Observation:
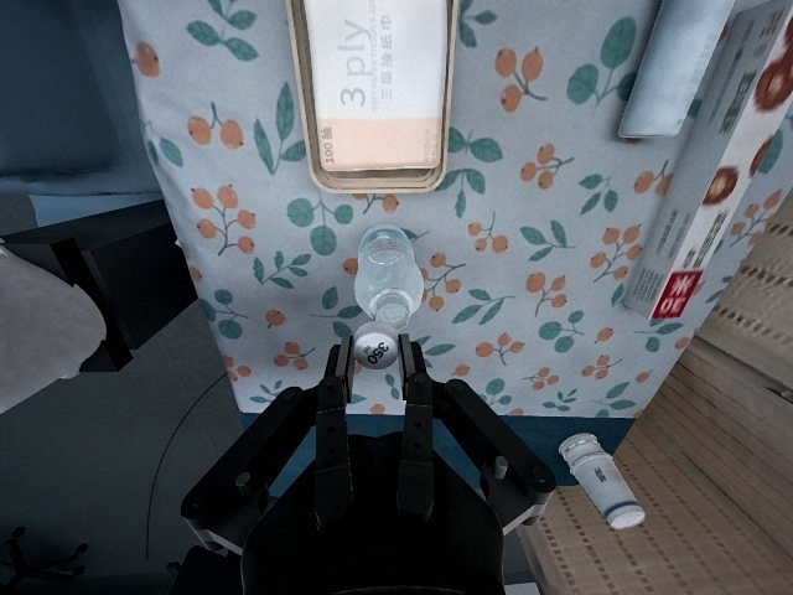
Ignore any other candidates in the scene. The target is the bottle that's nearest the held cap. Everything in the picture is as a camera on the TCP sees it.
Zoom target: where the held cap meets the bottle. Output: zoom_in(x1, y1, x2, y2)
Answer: zoom_in(320, 250, 450, 380)
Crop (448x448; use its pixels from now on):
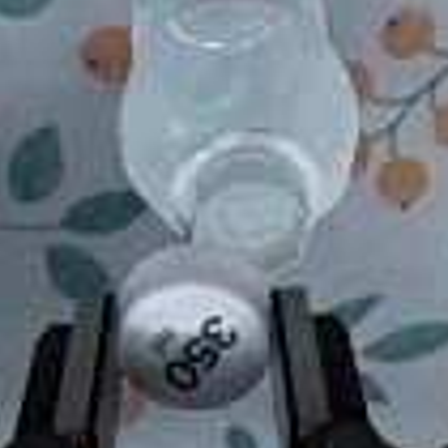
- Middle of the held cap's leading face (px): [196, 306]
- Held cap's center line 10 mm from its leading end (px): [194, 337]
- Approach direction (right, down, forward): [-0.07, -0.46, 0.88]
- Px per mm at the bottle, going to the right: 5.0
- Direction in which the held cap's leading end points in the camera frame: [-0.01, -0.46, 0.89]
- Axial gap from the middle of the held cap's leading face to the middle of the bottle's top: 7.5 mm
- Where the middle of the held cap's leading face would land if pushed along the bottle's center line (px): [196, 284]
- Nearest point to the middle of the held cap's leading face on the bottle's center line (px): [253, 254]
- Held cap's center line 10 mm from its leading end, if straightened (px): [197, 337]

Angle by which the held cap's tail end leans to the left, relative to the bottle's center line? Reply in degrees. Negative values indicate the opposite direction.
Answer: 3

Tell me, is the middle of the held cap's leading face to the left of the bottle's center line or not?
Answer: Yes

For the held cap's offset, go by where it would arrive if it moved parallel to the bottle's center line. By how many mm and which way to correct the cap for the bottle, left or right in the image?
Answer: 11.7 mm right

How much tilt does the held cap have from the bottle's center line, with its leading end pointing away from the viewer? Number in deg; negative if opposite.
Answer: 0

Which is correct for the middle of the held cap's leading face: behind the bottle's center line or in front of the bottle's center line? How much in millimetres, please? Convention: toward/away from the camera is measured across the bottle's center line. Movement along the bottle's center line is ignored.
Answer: Behind, 11.2 mm

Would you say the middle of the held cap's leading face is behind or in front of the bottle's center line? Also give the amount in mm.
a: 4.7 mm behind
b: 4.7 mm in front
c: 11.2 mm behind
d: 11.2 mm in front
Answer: c
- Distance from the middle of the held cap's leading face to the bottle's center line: 16.2 mm
